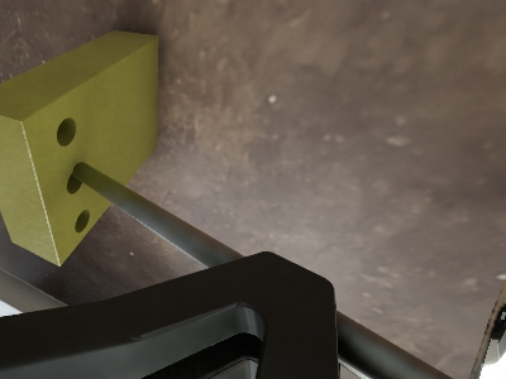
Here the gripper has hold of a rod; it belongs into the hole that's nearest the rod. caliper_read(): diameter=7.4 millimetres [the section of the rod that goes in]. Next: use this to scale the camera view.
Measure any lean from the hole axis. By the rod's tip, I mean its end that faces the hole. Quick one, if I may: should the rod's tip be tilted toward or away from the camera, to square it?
Toward
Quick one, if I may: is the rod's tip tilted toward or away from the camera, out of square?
Away
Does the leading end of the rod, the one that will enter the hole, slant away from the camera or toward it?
away
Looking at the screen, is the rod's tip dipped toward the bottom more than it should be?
No
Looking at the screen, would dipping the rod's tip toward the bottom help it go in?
Yes
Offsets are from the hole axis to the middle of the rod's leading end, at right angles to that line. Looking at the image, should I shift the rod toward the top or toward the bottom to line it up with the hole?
Shift it toward the bottom of the image.
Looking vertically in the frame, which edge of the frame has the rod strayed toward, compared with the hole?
The top edge
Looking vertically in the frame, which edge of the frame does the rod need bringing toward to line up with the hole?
The bottom edge
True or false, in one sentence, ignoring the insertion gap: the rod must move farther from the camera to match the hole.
True, it must move farther from the camera.
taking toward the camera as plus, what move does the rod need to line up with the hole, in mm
-2.7 mm
